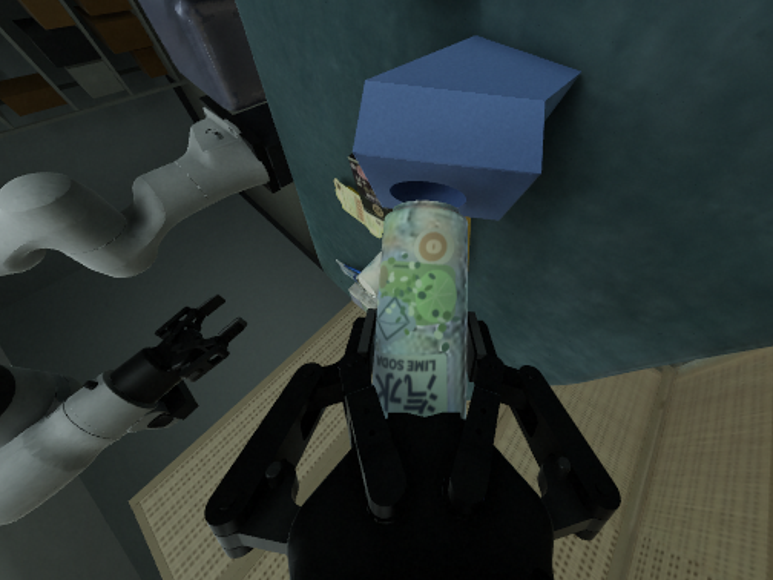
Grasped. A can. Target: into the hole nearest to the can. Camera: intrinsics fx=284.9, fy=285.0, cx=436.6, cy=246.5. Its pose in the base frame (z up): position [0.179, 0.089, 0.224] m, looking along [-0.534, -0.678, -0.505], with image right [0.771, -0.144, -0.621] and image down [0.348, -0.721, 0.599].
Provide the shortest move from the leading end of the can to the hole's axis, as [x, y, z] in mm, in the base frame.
[-9.3, -13.3, -5.9]
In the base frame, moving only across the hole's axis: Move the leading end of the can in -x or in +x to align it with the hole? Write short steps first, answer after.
Move right ≈ -0.4 mm, along [0.78, -0.26, -0.57]
Move away from the camera ≈ 17.2 mm, along [-0.52, -0.78, -0.35]
x: -0.4 × 0.78 + 17.2 × -0.52 = -9.3 mm
Answer: -x
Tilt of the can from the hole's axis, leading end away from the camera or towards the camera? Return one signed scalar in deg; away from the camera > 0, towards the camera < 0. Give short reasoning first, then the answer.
If it were straight, the can would be seen about 73° from end-on
It's seen about 71° from end-on
Its rear end leans 73 - 71 = 2° towards the camera, so its leading end points away from the camera
Answer: 2
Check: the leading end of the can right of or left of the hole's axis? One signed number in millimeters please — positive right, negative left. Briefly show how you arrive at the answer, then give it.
Leading end at (426, 211), hole at (428, 196)
Gap along the axis ≈ 16.5 mm
Pushed straight in, it lands at (429, 188)
Its miss has a component of 0.5 px right
Scale that way ≈ 1.42 px/mm
Offset = 0.5 / 1.42 = 0.4 mm
Answer: 0.4
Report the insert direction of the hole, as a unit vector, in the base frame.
[-0.35, 0.57, -0.74]
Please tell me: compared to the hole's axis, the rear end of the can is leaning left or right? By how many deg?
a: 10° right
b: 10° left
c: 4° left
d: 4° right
d
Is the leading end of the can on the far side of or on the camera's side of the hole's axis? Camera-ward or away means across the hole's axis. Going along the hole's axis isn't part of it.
Camera's side
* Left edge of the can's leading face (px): (392, 209)
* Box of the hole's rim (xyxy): [389, 180, 466, 209]
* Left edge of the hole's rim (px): (389, 191)
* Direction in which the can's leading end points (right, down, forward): [0.03, -0.98, 0.21]
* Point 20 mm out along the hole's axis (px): (424, 223)
